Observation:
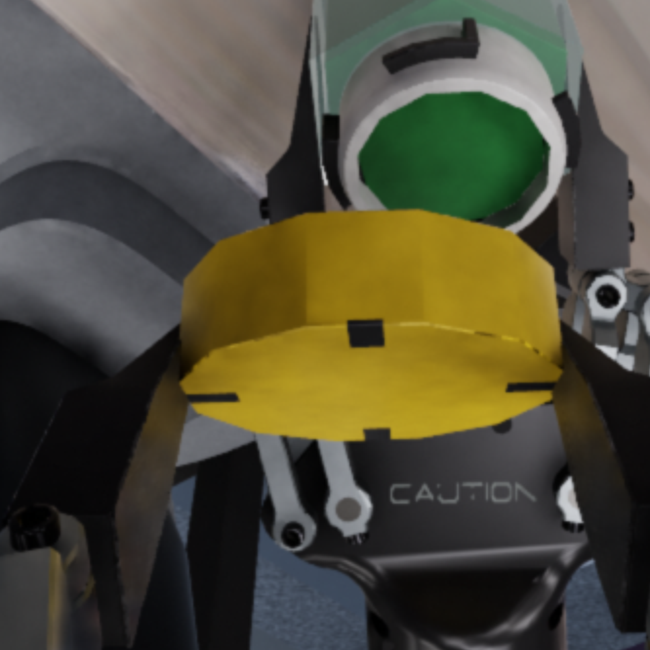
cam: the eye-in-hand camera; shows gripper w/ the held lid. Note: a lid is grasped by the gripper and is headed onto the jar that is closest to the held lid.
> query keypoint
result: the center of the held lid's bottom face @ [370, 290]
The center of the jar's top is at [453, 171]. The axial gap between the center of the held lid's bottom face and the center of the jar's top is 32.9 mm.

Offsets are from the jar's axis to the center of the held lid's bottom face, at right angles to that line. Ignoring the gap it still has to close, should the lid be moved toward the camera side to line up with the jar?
No
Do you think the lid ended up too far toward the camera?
Yes
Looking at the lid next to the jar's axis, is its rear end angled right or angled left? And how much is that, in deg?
1 degree left
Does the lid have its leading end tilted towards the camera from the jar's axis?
yes
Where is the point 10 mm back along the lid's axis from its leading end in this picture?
[371, 346]
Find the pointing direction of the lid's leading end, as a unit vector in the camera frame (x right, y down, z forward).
[-0.04, -0.88, 0.48]
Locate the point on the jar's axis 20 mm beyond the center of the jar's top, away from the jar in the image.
[462, 239]
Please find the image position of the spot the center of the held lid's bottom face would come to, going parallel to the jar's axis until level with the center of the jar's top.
[368, 172]
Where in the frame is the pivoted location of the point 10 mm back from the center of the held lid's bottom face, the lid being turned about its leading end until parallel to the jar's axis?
[371, 334]
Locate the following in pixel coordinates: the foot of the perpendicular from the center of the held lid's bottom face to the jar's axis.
[468, 289]
